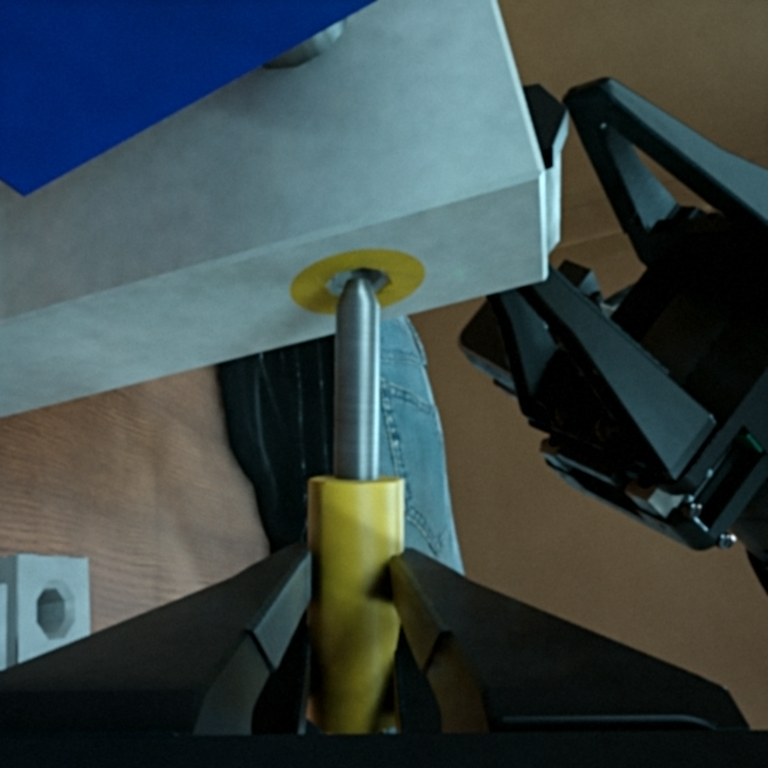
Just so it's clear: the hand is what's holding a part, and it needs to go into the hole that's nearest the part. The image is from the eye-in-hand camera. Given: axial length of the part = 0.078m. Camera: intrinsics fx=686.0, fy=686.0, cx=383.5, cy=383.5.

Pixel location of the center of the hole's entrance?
(357, 284)
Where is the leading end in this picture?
(357, 279)
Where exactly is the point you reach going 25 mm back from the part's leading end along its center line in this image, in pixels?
(356, 416)
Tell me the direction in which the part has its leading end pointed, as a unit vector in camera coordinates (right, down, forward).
[0.00, -1.00, 0.05]
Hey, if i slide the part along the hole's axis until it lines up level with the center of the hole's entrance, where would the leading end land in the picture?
(356, 273)
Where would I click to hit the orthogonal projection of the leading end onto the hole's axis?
(359, 290)
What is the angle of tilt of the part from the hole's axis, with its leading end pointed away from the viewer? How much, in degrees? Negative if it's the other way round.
-15
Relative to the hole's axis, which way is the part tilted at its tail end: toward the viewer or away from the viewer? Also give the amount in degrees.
15° away
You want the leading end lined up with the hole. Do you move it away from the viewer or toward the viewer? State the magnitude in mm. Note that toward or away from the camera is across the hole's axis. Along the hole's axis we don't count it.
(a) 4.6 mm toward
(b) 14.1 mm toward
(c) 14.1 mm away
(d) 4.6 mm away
d
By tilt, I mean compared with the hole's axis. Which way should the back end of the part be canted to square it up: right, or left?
It should be canted right.
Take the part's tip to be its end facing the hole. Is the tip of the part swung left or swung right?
It's swung right.
